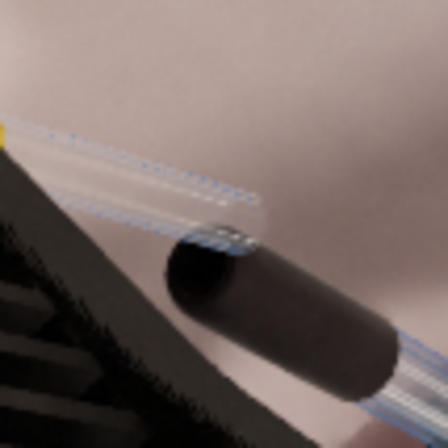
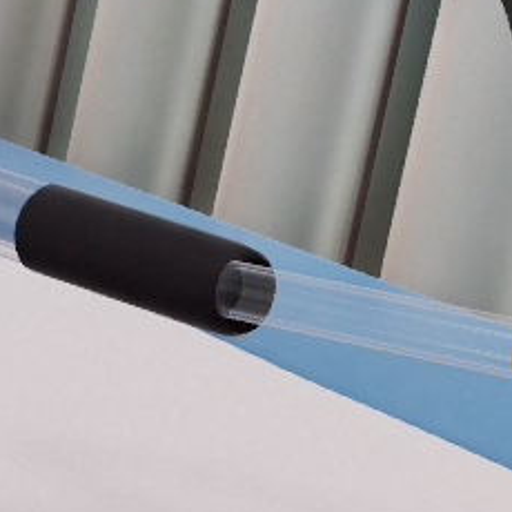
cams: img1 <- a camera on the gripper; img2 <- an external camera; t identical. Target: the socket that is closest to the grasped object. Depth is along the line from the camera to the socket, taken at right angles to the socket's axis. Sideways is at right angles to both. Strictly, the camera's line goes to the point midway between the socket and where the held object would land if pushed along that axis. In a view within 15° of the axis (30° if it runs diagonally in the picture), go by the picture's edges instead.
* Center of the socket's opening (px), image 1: [200, 266]
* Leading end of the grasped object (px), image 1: [243, 224]
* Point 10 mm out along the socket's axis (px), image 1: [131, 225]
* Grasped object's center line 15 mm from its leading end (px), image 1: [127, 189]
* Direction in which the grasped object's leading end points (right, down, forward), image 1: [0.66, 0.18, 0.73]
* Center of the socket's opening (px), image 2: [249, 295]
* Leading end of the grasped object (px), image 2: [230, 288]
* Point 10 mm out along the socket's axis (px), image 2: [327, 326]
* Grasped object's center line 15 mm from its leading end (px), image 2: [367, 317]
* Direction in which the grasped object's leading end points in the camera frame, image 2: [-0.76, -0.16, 0.63]
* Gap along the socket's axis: 2.5 mm
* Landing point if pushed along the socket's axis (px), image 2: [211, 281]
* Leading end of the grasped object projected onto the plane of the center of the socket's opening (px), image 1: [260, 234]

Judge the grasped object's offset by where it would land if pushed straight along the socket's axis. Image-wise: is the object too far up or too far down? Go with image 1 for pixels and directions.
Too far up

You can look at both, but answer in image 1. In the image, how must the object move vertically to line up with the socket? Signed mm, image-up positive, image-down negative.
-5.2 mm

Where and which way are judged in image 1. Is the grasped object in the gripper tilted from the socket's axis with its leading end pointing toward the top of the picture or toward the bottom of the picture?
Up

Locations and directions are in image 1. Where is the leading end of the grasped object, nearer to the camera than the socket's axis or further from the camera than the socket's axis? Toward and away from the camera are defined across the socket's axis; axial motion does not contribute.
Nearer

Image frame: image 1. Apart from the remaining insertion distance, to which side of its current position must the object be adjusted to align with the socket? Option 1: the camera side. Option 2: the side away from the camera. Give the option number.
2

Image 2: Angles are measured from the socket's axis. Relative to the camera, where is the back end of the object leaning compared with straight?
Away from the camera
